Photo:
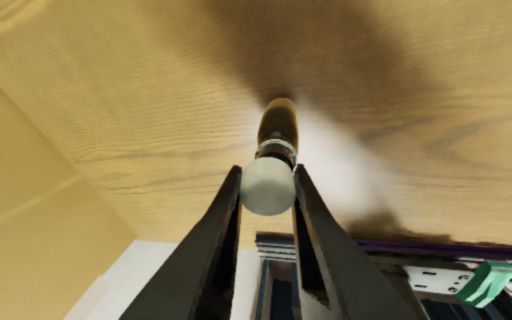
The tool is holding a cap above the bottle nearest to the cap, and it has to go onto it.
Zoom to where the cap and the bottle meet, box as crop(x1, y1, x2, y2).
crop(210, 130, 310, 230)
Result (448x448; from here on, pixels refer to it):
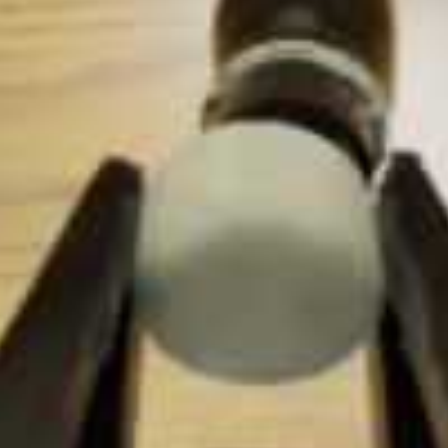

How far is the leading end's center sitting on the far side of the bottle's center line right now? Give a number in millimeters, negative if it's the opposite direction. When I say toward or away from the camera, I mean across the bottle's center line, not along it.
0.9

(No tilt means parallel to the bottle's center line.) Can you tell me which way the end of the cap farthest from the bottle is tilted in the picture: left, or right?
Right

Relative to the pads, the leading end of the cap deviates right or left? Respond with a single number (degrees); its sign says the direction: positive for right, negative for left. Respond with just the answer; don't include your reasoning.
0

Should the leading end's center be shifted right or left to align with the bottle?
right

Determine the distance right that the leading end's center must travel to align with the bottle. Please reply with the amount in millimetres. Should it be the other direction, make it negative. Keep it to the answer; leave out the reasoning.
2.7

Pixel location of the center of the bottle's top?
(284, 177)

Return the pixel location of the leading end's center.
(255, 216)

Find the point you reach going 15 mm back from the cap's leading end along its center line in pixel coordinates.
(257, 301)

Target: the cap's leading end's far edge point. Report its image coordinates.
(240, 297)

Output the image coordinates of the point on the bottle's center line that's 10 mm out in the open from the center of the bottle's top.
(276, 222)

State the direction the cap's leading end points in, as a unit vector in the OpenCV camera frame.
[0.05, -0.54, 0.84]

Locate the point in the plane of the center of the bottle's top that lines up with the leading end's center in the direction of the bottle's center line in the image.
(264, 179)

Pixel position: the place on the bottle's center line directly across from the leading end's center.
(277, 215)

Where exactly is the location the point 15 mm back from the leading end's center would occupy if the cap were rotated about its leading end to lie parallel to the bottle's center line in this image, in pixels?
(237, 299)
